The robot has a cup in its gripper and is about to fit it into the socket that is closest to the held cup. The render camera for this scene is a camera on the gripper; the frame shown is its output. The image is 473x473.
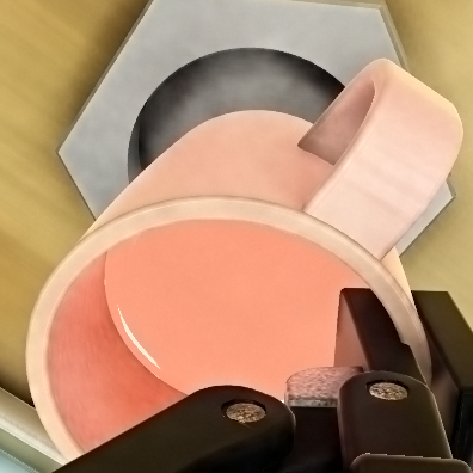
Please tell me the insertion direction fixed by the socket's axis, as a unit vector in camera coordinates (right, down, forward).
[0.14, -0.49, 0.86]

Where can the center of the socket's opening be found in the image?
(251, 174)

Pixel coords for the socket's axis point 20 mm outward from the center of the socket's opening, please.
(242, 211)

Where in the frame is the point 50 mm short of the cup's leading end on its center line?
(234, 333)

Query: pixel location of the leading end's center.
(259, 214)

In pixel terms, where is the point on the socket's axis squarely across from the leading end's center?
(248, 186)

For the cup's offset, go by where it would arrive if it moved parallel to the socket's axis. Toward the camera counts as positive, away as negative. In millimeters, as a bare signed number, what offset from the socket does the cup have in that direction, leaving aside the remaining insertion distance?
-5.9

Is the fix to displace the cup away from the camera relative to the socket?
No

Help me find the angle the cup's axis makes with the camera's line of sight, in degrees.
24 deg

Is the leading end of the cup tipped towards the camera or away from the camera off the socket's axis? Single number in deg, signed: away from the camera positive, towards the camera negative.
0

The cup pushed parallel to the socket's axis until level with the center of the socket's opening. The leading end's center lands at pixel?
(261, 202)

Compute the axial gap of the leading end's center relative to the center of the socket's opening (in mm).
6.5 mm

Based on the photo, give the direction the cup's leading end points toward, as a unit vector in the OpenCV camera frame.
[0.14, -0.49, 0.86]

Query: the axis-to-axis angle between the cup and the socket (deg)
0 deg
